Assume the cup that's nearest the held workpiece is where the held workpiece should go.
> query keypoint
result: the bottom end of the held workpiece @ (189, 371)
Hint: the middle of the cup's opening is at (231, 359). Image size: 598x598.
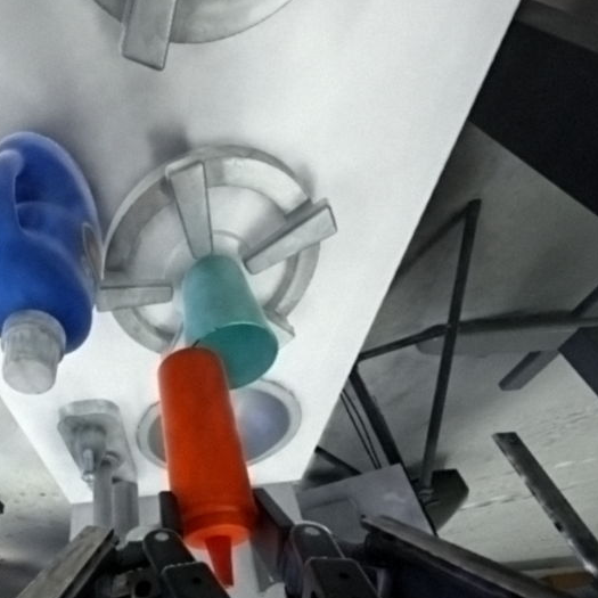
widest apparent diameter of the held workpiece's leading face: 68 px
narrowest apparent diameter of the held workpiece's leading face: 47 px
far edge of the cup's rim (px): (234, 388)
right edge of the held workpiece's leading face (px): (223, 363)
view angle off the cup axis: 46°
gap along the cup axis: 4.7 mm
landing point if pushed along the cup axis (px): (188, 365)

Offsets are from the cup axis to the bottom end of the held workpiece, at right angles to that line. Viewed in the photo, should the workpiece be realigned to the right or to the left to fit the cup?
Right

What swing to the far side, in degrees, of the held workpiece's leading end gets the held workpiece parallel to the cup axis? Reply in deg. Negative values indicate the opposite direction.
-1

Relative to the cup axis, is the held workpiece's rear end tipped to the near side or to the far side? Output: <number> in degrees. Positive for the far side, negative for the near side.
-1
